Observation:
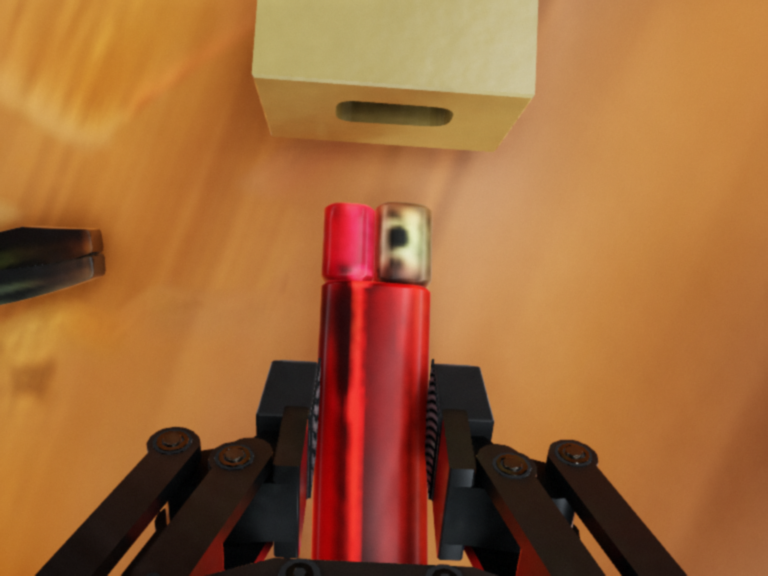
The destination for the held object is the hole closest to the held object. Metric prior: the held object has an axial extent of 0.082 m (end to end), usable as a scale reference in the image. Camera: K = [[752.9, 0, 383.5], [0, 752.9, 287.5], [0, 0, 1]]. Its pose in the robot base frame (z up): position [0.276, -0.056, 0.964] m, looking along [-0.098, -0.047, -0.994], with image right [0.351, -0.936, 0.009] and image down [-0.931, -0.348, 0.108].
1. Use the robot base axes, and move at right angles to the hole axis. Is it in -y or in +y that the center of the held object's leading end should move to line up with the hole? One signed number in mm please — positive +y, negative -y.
-1.8

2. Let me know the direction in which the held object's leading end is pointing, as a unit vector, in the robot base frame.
[0.91, 0.30, -0.28]

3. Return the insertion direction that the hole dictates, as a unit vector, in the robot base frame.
[0.93, 0.29, -0.21]

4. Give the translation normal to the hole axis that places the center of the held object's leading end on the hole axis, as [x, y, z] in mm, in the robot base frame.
[1.0, -1.8, 2.1]

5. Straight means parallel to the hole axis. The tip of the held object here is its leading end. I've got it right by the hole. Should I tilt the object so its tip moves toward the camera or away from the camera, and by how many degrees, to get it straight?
Tip toward the camera, 4°

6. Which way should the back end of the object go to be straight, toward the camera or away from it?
Away from the camera, by 4°.

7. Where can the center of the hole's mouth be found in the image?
[393, 114]

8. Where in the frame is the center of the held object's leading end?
[378, 205]

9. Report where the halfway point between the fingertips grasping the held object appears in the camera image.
[373, 387]

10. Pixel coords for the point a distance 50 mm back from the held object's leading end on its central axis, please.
[369, 466]

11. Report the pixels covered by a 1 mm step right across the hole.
5.1

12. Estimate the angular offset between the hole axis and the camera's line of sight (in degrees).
71°

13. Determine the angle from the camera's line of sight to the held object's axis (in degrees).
74°

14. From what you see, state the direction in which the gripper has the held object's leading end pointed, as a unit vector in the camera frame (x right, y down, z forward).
[0.03, -0.98, 0.18]

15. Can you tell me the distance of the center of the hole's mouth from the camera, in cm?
15.2 cm

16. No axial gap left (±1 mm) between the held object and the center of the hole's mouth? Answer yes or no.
No

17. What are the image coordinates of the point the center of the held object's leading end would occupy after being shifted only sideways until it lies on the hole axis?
[388, 203]

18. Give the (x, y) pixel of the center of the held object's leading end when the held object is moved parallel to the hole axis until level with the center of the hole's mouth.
[383, 117]

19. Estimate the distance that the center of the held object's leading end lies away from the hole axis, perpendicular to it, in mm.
2.9 mm

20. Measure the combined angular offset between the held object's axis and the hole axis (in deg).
4°
